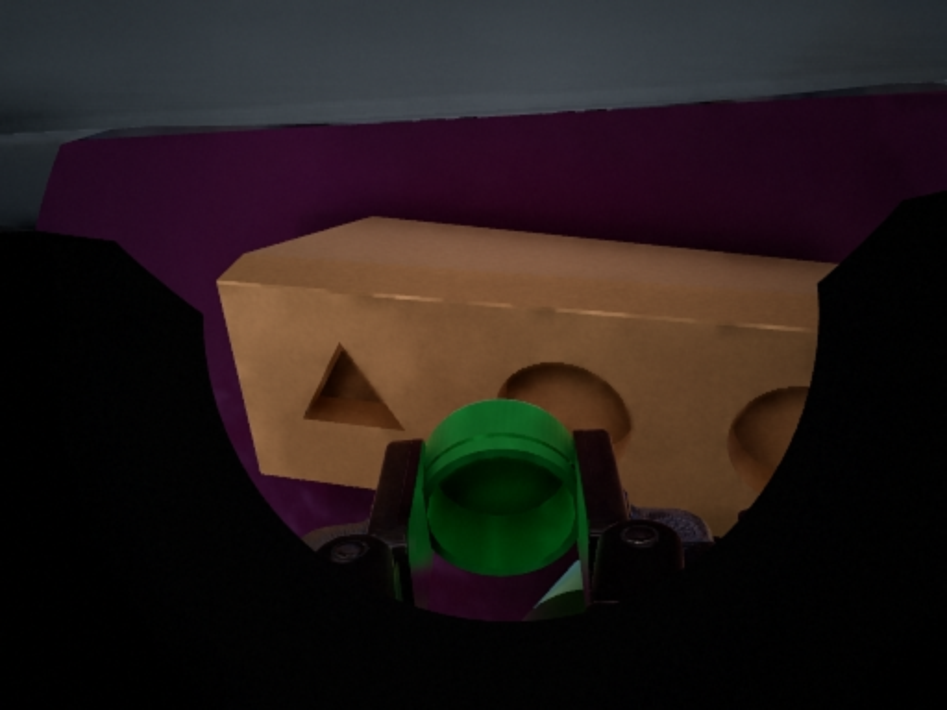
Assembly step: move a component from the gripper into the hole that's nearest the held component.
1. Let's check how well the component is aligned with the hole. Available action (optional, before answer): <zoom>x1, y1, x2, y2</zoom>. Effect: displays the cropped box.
<zoom>310, 210, 720, 620</zoom>
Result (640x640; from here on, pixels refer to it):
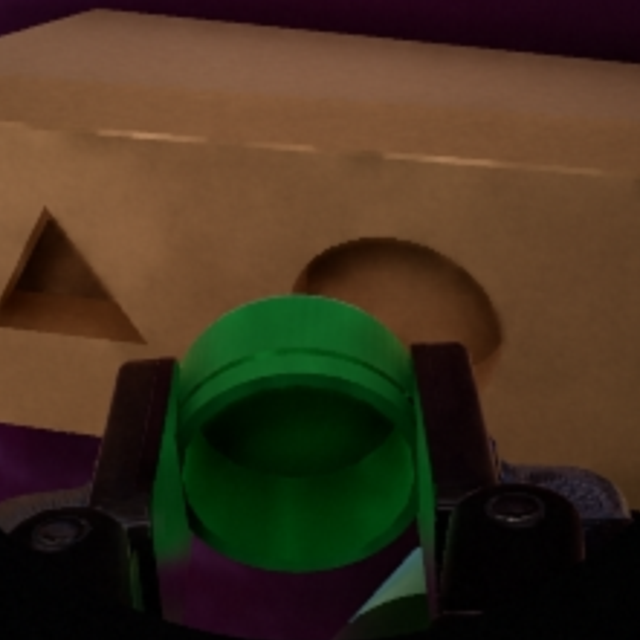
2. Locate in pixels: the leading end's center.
[296, 385]
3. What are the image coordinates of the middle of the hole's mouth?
[393, 330]
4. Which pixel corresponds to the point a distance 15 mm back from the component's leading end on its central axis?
[298, 468]
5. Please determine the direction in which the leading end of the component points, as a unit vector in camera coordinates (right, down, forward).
[0.01, -0.54, 0.84]
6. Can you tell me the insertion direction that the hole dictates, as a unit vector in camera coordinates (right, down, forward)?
[0.29, -0.52, 0.80]
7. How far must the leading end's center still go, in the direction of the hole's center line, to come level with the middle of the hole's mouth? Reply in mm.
33.2 mm
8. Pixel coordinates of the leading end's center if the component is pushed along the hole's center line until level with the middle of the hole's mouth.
[362, 239]
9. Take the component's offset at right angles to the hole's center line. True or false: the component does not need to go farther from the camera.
False
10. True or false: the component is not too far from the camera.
True
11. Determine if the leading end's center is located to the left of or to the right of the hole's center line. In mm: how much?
left, 8.8 mm
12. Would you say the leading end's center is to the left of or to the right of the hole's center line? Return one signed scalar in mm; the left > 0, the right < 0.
8.8
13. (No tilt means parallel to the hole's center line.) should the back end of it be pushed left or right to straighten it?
left
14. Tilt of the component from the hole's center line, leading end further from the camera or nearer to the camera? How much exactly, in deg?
further, 5 deg
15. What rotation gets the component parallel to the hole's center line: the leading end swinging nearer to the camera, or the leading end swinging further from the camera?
nearer
